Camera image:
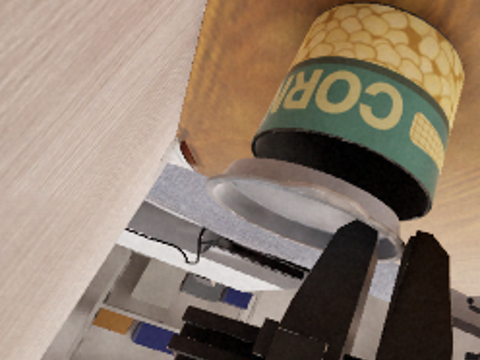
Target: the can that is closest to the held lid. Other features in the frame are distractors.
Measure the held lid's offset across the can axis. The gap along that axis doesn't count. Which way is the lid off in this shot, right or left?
It's off to the left.

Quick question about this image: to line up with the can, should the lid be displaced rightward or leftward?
It should be displaced rightward.
